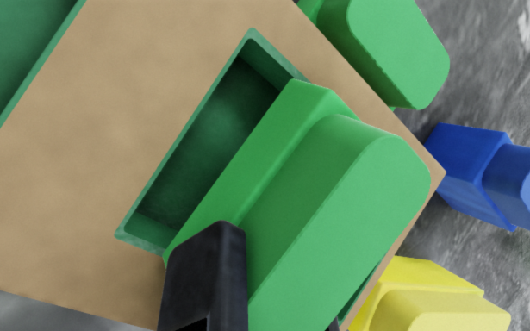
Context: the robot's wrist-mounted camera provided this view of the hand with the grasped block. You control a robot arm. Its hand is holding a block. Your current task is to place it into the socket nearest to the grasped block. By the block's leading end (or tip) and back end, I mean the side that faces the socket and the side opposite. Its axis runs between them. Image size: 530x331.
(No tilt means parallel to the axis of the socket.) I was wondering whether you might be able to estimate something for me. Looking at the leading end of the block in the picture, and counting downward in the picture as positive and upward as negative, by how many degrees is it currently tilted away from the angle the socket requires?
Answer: -7°

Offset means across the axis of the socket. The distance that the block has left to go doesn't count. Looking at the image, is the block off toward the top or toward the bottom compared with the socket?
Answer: It's off toward the bottom of the image.

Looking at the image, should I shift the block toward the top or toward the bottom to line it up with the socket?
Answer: Shift it toward the top of the image.

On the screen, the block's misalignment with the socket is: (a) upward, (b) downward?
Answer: (b) downward

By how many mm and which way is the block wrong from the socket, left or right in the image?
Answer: 8.4 mm right

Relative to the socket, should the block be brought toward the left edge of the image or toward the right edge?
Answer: It should be brought toward the left edge.
